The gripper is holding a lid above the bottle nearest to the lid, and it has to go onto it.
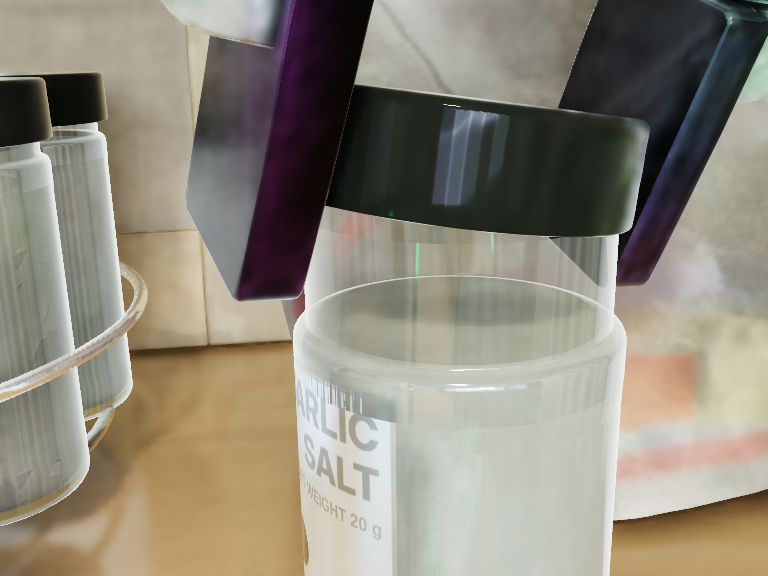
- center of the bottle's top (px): (457, 313)
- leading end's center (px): (443, 198)
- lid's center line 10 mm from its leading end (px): (454, 116)
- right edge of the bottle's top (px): (623, 315)
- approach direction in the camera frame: [0.02, 0.96, 0.28]
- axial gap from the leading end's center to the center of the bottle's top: 0.016 m
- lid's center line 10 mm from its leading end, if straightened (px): (443, 115)
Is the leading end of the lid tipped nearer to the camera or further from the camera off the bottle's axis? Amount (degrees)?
2.9° nearer
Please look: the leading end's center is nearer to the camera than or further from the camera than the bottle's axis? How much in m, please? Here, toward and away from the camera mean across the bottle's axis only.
0.003 m nearer
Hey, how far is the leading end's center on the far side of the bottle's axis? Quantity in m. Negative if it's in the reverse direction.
-0.003
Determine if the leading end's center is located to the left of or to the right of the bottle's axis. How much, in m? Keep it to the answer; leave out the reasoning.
0.002 m left
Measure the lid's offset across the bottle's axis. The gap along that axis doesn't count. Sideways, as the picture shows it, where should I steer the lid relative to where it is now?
Further right
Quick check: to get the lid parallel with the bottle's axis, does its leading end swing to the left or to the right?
right
